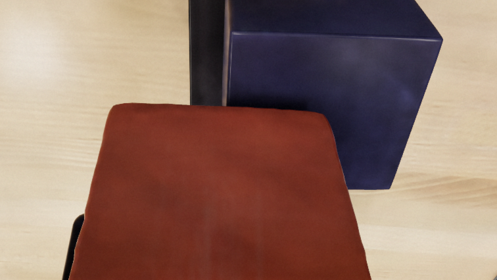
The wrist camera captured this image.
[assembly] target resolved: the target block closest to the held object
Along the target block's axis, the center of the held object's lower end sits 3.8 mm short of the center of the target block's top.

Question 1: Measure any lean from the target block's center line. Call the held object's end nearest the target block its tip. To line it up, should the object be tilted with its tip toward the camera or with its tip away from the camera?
Tilt it 4° with its tip away from the camera.

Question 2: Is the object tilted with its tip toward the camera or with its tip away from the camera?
It's tilted 4° with its tip toward the camera.

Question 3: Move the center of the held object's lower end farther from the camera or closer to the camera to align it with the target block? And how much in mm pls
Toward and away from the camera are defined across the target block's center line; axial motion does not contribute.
11.1 mm closer

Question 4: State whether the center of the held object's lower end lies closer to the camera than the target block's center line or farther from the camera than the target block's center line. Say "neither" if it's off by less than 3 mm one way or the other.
Farther

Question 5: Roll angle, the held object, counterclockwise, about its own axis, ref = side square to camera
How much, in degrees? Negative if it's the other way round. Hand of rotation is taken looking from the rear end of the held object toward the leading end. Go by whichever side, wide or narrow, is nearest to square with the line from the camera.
-3
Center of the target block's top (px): (322, 122)
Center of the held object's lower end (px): (216, 177)
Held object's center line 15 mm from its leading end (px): (216, 224)
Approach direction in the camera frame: [-0.06, -0.64, 0.77]
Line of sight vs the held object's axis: 48°
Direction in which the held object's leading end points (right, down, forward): [-0.06, -0.69, 0.72]
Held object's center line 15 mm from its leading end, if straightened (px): (215, 221)
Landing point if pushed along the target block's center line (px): (216, 167)
